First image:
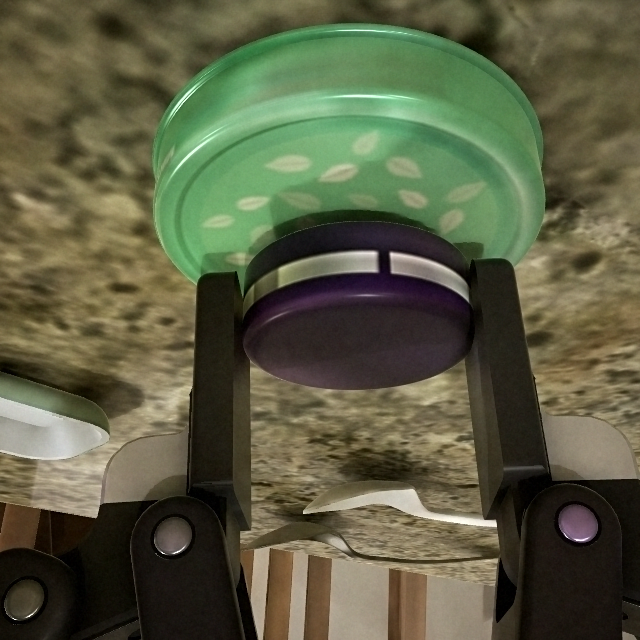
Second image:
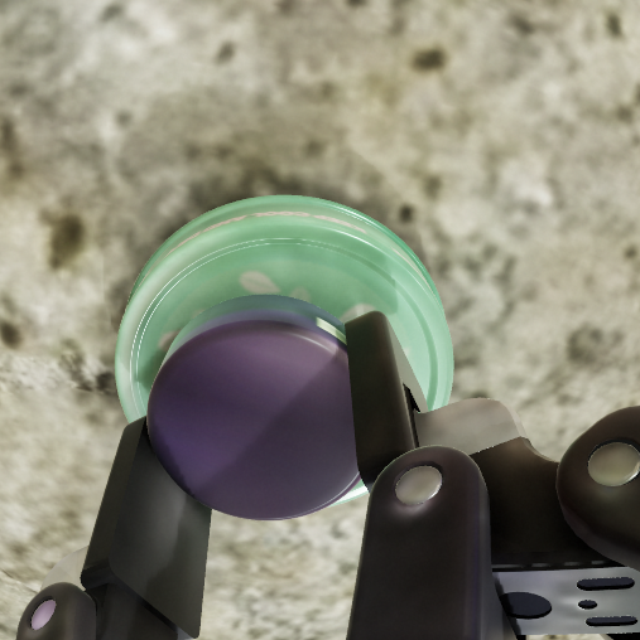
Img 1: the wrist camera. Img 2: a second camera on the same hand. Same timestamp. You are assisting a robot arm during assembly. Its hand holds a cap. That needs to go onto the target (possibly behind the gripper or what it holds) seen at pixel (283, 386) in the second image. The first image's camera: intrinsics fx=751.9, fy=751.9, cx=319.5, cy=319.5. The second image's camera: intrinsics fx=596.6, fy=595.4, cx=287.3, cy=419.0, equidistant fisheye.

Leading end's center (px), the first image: (356, 280)
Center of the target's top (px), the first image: (347, 235)
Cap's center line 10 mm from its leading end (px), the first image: (358, 332)
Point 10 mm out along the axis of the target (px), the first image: (349, 283)
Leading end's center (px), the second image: (267, 394)
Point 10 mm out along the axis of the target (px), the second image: (282, 414)
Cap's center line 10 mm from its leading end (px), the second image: (263, 423)
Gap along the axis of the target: 7.3 mm
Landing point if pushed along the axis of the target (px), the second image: (268, 374)
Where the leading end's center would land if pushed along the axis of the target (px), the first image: (355, 246)
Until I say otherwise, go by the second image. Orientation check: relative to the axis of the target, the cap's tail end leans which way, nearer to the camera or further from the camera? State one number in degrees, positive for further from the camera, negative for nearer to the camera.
-2
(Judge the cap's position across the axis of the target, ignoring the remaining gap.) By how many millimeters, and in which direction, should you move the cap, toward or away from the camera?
2.5 mm away from the camera
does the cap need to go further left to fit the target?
no
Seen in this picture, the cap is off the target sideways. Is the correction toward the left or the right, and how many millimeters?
Toward the right, 3.0 mm
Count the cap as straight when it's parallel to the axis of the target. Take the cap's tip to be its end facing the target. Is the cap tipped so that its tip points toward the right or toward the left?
Its tip points toward the right.
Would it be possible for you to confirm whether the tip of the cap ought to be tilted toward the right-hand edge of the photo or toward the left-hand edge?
It ought to be tilted toward the left-hand edge.
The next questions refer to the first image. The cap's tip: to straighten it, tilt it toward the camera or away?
Away, by 3°.
